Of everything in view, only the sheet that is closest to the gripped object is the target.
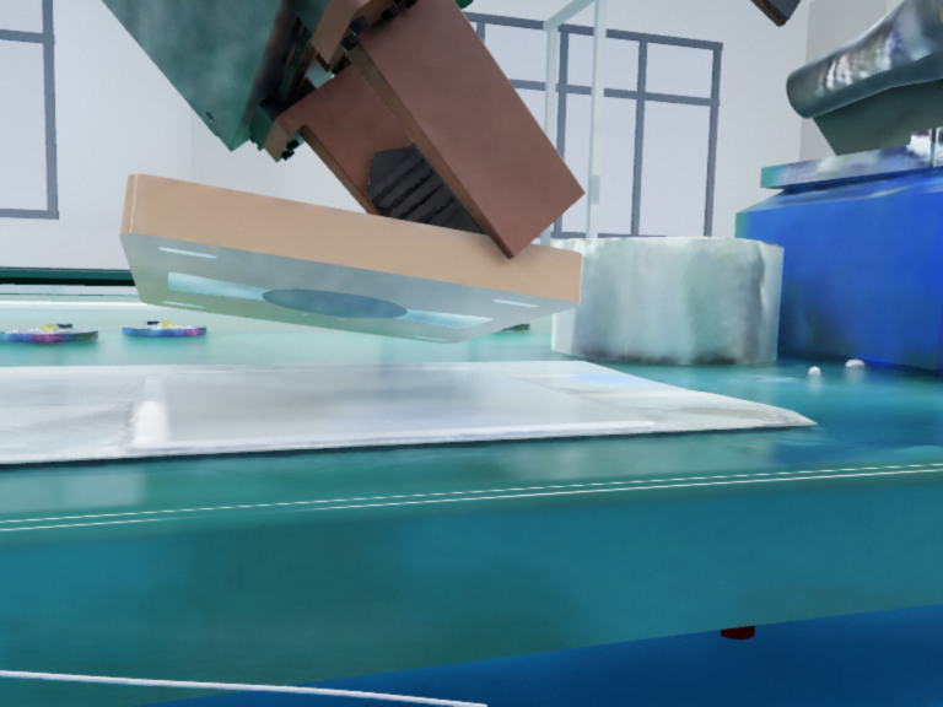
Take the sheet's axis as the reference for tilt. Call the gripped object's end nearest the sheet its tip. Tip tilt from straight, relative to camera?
12.2° toward the camera.
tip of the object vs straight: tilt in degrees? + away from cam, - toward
-12.2°
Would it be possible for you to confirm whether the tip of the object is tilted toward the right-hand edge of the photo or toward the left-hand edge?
It is tilted toward the left-hand edge.
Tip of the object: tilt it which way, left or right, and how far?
5.3° to the right
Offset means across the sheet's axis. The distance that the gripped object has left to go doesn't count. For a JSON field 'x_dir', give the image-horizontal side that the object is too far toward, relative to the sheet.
left
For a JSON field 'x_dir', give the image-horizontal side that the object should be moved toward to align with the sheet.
right
